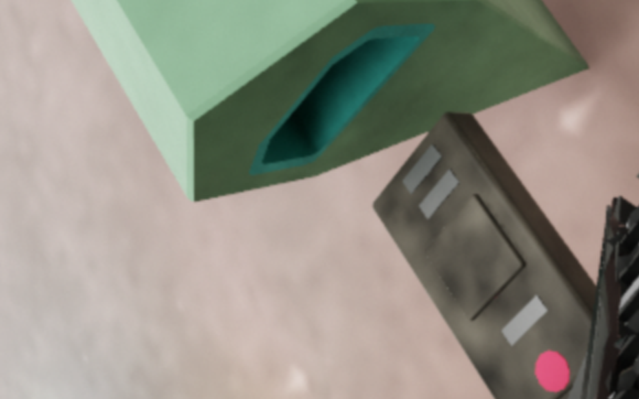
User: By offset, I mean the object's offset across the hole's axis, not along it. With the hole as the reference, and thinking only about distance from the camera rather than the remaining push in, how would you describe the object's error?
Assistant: Further from the camera than the target
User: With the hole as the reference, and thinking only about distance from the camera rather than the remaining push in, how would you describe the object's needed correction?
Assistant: Closer to the camera
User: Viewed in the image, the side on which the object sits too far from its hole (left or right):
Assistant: Right
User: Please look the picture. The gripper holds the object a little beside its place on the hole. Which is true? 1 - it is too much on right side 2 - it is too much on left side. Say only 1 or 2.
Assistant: 1
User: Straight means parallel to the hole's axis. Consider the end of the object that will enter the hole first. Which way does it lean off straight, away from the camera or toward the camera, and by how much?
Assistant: Away from the camera, 10.6°
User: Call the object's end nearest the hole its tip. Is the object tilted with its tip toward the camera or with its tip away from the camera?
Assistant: It's tilted 10.6° with its tip away from the camera.
